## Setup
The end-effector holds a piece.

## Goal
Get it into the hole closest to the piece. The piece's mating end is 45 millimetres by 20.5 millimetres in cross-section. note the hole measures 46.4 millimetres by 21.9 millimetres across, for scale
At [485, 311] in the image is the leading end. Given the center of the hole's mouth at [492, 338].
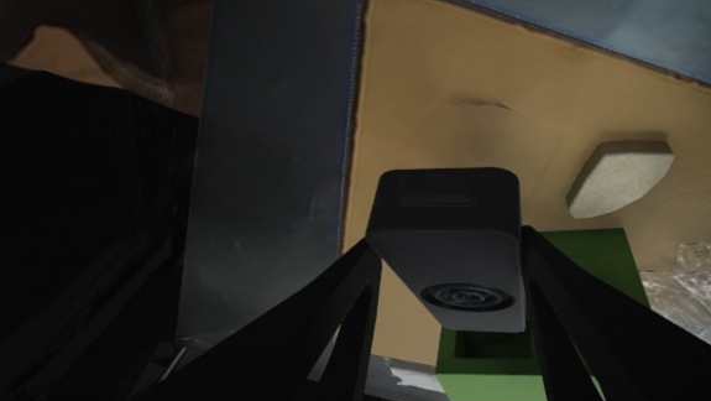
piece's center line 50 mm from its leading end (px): [473, 284]
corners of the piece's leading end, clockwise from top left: [454, 292], [518, 294], [519, 333], [450, 330]
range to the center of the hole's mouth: 24.0 cm
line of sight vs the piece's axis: 14 degrees
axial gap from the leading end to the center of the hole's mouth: 30 mm
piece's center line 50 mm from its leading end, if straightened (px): [470, 260]
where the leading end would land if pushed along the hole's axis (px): [491, 335]
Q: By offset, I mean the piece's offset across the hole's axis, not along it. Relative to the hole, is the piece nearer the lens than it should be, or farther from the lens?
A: Farther
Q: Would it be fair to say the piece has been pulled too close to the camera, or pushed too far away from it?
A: pushed
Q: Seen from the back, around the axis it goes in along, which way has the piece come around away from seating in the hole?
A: Clockwise
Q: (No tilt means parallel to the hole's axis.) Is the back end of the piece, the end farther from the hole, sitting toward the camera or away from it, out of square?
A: Toward the camera
